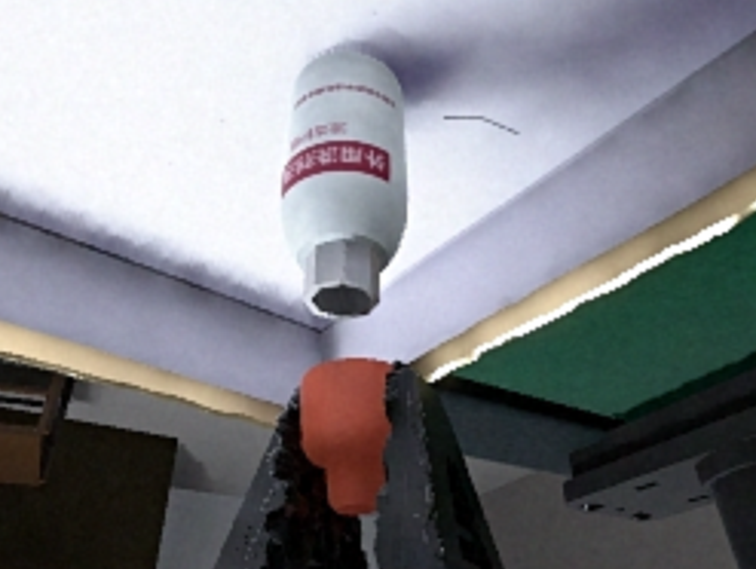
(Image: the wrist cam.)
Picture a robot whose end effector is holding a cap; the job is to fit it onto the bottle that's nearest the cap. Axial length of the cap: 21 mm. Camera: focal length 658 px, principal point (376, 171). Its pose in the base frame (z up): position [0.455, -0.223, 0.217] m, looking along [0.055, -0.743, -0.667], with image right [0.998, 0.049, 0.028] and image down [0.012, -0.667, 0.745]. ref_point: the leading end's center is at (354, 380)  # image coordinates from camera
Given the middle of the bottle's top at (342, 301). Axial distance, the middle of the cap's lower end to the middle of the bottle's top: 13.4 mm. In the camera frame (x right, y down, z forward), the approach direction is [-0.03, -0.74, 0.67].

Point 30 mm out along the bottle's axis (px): (340, 469)
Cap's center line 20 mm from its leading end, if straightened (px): (355, 502)
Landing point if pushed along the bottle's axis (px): (354, 313)
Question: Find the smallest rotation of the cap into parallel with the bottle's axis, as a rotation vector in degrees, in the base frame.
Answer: [-1, -1, 0]
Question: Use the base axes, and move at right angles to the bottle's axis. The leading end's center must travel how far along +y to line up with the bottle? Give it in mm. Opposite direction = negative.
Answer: 4.6
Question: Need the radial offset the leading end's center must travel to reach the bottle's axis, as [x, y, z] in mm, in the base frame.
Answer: [-2.4, 4.6, 0.0]
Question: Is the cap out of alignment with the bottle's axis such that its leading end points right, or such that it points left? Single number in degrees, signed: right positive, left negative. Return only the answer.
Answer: -1
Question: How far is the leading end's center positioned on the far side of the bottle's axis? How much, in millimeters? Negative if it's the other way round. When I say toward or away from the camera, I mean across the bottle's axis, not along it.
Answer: 4.6
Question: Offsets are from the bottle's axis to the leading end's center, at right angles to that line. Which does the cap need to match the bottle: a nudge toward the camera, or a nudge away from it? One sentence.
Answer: It needs a nudge toward the camera.
